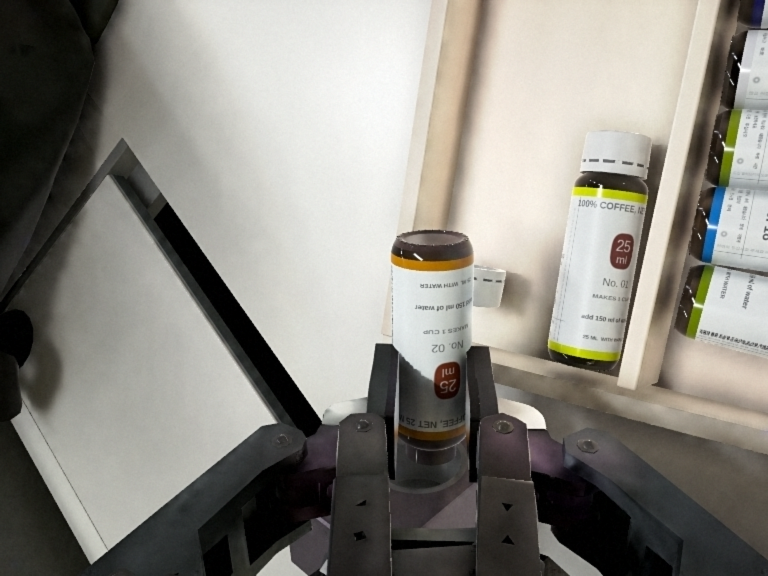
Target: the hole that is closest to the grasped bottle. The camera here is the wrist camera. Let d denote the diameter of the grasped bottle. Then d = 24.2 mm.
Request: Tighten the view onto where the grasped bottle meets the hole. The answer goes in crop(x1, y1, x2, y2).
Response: crop(160, 136, 600, 576)
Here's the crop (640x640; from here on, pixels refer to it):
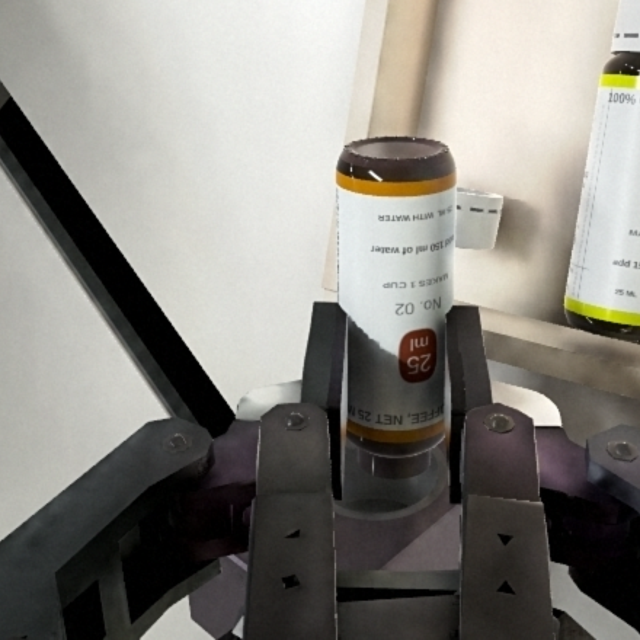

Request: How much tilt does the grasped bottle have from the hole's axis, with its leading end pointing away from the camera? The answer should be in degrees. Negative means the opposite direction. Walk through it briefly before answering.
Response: Leading end at (393, 459)
50 mm back along its center line: (395, 242)
If it were straight, that would be at (393, 258)
The difference has a component of 18.8 px further from the camera
At about 2.37 px/mm, that's 18.8 / 2.37 = 7.9 mm
Its rear end leans asin(7.9 / 50) = 9° that way, so its leading end points nearer to the camera
Answer: -9

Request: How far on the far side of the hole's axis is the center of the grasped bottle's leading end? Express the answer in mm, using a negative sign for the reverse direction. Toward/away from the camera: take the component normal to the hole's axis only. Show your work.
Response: Leading end at (393, 459), hole at (374, 468)
Gap along the axis ≈ 4.1 mm
Pushed straight in, it lands at (393, 474)
Its miss has a component of 5.8 px nearer to the camera
Scale that way ≈ 3.02 px/mm
Offset = 5.8 / 3.02 = 1.9 mm
Answer: -1.9
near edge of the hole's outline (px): (374, 513)
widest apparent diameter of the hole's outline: 128 px
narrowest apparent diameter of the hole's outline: 85 px
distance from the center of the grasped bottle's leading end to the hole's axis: 4.7 mm
